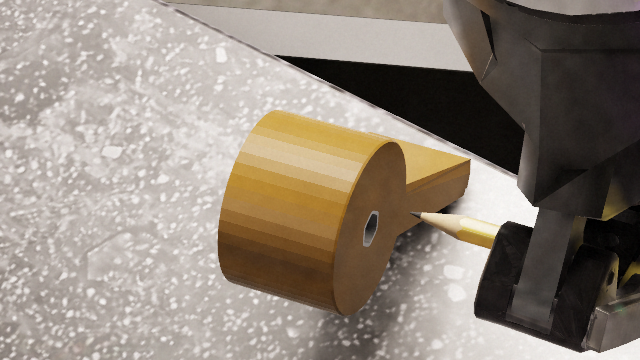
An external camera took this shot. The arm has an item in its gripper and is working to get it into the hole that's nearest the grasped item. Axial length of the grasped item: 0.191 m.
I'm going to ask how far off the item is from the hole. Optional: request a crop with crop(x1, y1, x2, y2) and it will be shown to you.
crop(330, 130, 520, 320)
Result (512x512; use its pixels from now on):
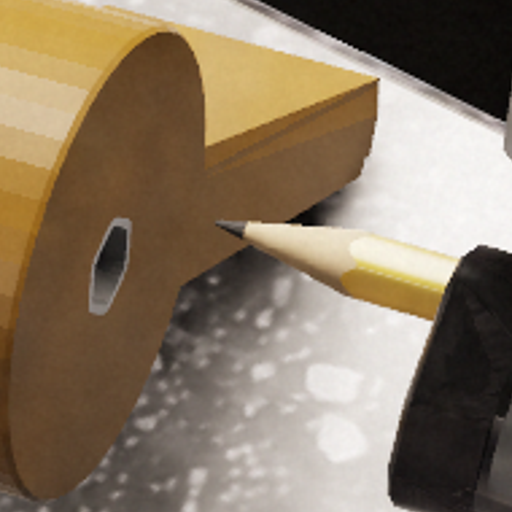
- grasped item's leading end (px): (215, 222)
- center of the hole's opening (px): (110, 266)
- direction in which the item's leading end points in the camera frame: [-0.90, -0.26, 0.35]
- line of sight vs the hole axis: 72 deg
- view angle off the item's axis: 72 deg
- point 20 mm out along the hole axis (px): (292, 317)
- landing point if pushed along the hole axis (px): (128, 198)
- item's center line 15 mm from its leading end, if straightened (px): (353, 261)
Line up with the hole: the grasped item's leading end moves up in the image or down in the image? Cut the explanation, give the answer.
down
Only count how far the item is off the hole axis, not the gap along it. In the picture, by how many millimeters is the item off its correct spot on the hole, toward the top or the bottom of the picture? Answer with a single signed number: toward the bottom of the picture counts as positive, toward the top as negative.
-7 mm
